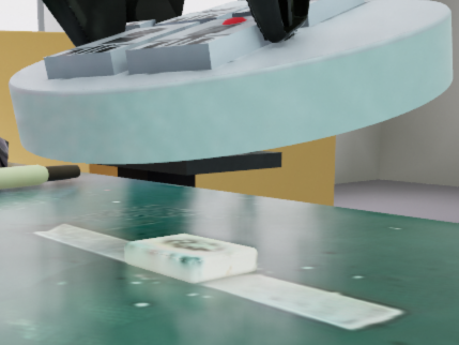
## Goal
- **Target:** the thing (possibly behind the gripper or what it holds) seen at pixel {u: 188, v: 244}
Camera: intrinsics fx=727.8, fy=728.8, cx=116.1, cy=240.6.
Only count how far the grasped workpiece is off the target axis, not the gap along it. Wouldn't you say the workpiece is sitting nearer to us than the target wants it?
No

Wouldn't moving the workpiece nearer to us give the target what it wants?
Yes

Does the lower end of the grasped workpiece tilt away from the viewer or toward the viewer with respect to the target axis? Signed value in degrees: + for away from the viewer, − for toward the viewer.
12

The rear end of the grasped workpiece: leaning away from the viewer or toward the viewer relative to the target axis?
Toward

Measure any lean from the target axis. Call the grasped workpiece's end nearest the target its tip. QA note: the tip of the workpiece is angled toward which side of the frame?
Right
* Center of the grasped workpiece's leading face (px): (221,98)
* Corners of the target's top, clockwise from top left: (120,241), (186,231), (261,247), (192,259)
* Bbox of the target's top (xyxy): [120, 231, 261, 259]
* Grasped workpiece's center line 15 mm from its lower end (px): (214,38)
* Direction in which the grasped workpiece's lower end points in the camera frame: [0.17, 0.92, 0.36]

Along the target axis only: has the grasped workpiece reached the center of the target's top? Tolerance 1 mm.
No
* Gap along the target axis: 37.5 mm
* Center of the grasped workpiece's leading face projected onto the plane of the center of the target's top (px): (221,241)
